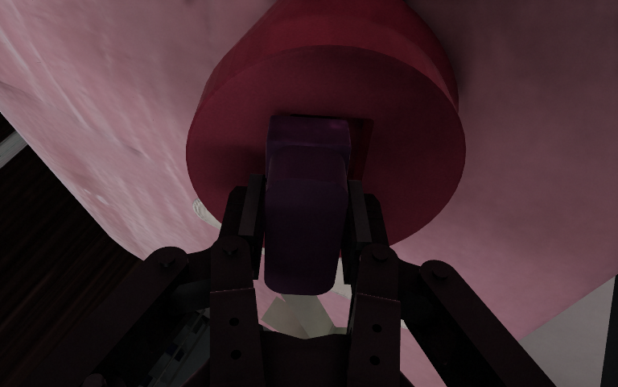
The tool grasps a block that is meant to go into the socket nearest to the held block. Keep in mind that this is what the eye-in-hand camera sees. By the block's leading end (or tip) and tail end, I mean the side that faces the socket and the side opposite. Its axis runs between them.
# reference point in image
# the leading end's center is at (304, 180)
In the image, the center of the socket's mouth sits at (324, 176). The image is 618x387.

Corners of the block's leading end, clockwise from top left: (269, 114), (348, 120), (331, 233), (267, 230)
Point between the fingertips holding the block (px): (304, 204)
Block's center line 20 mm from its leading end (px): (303, 210)
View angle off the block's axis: 36.8°
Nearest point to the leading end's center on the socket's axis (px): (324, 187)
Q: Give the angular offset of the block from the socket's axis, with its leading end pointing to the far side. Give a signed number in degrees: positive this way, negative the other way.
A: 6.1
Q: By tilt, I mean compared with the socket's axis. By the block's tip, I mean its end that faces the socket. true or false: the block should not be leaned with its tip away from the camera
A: true
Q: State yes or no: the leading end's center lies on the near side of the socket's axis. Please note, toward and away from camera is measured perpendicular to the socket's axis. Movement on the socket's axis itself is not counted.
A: Yes
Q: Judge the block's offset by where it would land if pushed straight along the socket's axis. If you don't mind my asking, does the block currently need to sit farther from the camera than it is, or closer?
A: farther
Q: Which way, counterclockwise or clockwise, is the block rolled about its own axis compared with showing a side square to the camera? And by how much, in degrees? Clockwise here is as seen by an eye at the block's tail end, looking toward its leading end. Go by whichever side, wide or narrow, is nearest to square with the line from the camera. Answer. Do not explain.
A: Clockwise, 2.9°
